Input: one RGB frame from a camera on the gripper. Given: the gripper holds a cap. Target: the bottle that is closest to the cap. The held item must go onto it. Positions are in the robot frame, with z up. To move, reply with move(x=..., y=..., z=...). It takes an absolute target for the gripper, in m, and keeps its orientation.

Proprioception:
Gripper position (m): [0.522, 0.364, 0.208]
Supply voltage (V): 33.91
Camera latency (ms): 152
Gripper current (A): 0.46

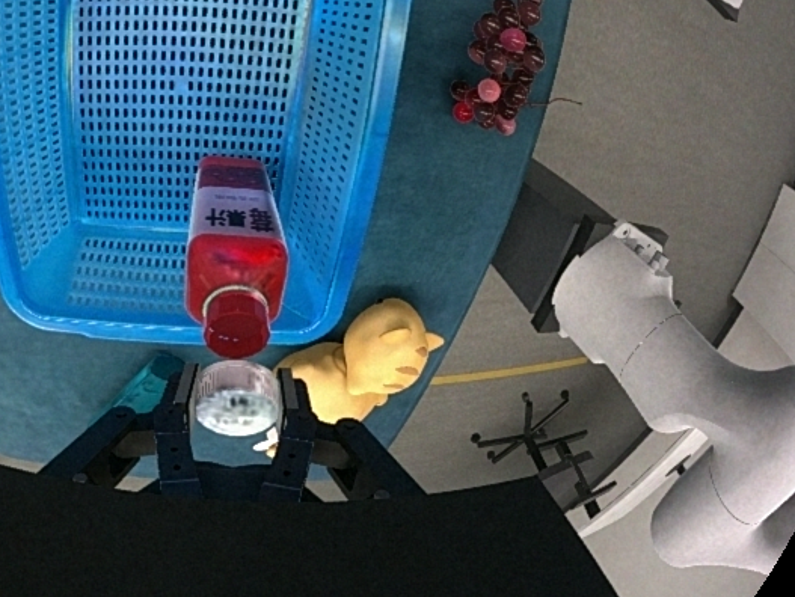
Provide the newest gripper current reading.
0.46 A
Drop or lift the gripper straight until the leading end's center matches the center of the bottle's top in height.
move(x=0.522, y=0.364, z=0.185)
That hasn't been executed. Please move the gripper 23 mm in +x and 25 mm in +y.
move(x=0.545, y=0.389, z=0.208)
